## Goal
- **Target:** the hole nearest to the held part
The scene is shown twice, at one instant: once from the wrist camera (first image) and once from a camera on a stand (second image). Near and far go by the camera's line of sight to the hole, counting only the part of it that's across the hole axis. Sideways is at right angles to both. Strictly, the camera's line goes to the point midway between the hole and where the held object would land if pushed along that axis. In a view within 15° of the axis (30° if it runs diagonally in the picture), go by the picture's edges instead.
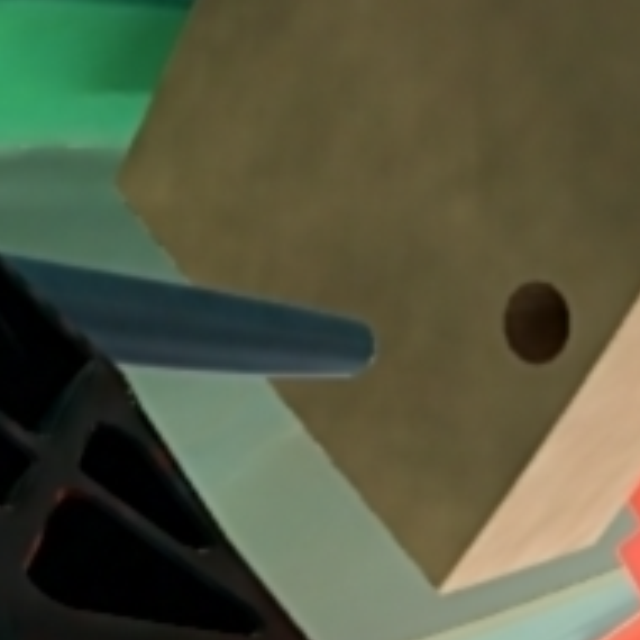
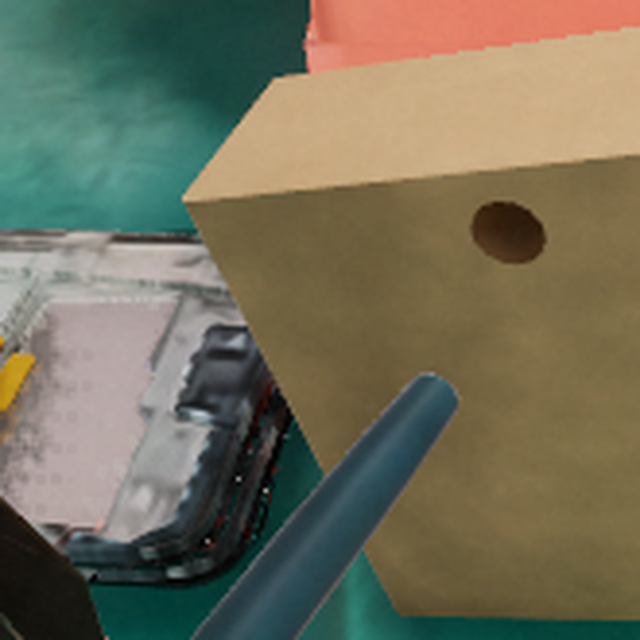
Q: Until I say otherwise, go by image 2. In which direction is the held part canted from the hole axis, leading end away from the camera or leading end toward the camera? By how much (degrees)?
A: 6° toward
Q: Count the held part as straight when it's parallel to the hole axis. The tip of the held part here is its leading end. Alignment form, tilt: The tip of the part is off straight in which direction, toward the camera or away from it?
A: The tip is off straight by 6° toward the camera.
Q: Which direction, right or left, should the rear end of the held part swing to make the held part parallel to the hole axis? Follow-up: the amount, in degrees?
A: 11° right
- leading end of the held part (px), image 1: (357, 348)
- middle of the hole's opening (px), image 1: (536, 322)
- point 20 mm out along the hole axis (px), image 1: (398, 343)
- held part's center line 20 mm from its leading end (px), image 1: (206, 331)
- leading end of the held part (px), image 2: (440, 388)
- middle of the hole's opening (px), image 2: (508, 233)
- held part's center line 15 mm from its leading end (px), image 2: (355, 497)
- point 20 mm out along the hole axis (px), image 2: (453, 353)
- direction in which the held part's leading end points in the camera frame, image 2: [0.45, -0.63, 0.64]
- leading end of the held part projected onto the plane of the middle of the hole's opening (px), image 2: (509, 234)
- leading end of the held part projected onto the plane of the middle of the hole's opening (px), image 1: (534, 322)
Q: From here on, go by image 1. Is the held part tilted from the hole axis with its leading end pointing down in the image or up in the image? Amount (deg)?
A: 8° down
